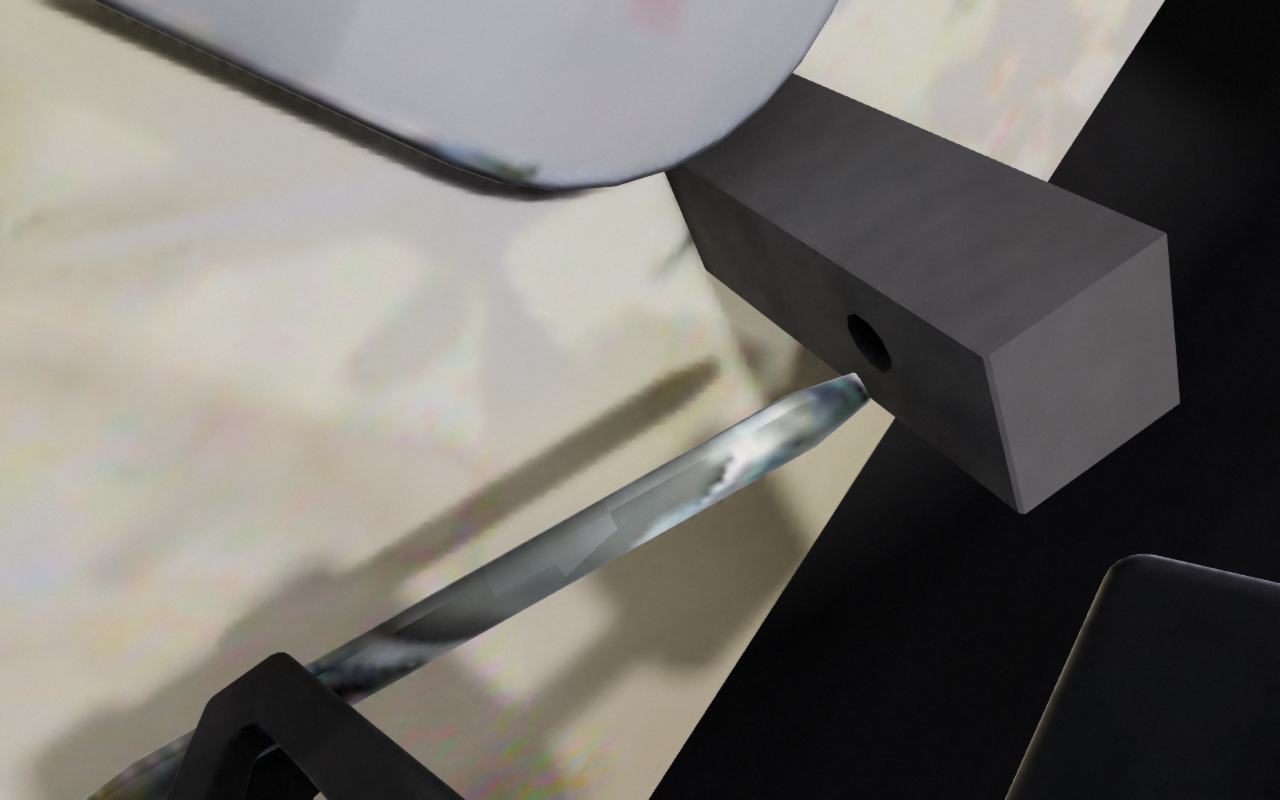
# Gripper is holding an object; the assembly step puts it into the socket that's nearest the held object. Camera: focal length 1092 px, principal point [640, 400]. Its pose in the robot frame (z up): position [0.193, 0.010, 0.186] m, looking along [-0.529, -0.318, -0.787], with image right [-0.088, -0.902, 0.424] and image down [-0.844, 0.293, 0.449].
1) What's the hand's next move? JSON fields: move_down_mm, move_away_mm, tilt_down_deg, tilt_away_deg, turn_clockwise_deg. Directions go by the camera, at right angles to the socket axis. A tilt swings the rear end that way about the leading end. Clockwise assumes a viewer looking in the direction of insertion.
{"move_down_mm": -4.8, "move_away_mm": 0.1, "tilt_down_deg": 5, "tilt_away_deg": -10, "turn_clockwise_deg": 0}
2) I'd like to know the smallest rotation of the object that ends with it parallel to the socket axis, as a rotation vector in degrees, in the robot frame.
[10, 3, -3]
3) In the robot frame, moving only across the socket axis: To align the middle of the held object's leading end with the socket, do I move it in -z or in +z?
-z
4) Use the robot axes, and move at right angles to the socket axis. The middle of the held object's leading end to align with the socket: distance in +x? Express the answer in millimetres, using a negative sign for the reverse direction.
+3.3
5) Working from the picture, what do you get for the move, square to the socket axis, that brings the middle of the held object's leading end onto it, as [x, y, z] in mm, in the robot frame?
[3.3, 1.1, -3.4]
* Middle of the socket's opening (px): [869, 343]
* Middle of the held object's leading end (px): [862, 386]
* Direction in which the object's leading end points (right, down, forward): [0.87, -0.49, -0.05]
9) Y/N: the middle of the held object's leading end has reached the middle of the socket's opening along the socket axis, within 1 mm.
No
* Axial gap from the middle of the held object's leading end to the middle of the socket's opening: 4.9 mm
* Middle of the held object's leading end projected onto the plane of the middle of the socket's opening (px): [887, 369]
